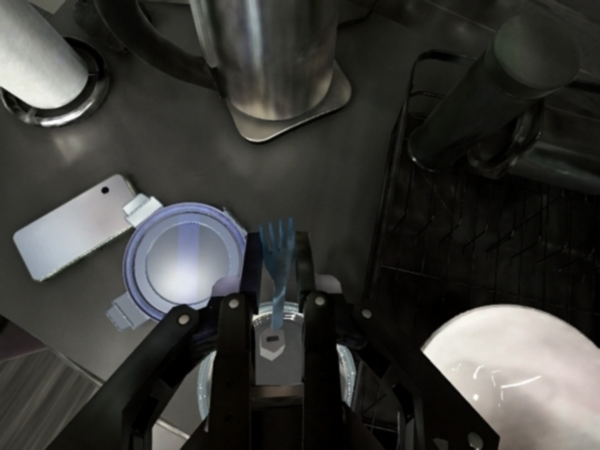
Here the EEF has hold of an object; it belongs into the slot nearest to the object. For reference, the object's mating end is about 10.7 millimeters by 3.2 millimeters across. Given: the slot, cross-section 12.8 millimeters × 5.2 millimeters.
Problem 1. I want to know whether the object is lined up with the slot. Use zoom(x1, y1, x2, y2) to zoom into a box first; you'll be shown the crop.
zoom(230, 280, 330, 380)
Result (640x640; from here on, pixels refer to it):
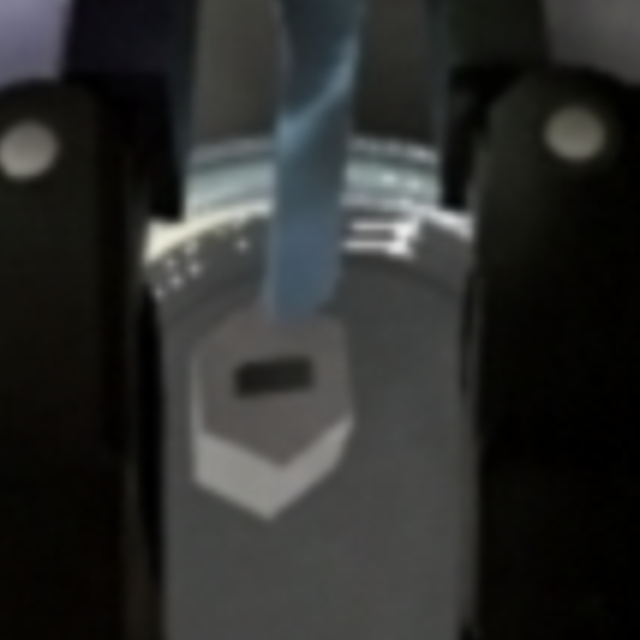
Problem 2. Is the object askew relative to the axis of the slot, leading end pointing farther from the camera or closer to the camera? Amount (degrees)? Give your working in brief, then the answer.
Leading end at [300, 308]
50 mm back along its center line: [302, 188]
If it were straight, that would be at [329, 183]
The difference has a component of 11.1 px closer to the camera
At about 7.55 px/mm, that's 11.1 / 7.55 = 1.5 mm
Its back end leans asin(1.5 / 50) = 2° that way, so its leading end points farther from the camera
Answer: 2° farther
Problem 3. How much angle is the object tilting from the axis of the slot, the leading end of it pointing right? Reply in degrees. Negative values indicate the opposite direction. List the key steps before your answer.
Leading end at [300, 308]
50 mm back along its center line: [302, 188]
If it were straight, that would be at [329, 183]
The difference has a component of 25.6 px left
At about 7.67 px/mm, that's 25.6 / 7.67 = 3.3 mm
Its back end leans asin(3.3 / 50) = 4° that way, so its leading end points right
Answer: +4
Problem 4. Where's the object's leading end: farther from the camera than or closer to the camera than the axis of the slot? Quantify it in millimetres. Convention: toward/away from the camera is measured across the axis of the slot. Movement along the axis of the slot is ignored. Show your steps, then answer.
Leading end at [300, 308], slot at [274, 376]
Gap along the axis ≈ 24.0 mm
Pushed straight in, it lands at [289, 355]
Its miss has a component of 23.3 px farther from the camera
Scale that way ≈ 6.45 px/mm
Offset = 23.3 / 6.45 = 3.6 mm
Answer: 3.6 mm farther
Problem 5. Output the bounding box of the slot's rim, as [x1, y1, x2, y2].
[234, 357, 314, 396]
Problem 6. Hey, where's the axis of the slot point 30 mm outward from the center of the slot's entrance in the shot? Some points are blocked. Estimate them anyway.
[287, 316]
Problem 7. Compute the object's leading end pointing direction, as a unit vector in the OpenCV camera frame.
[-0.07, 0.60, 0.79]
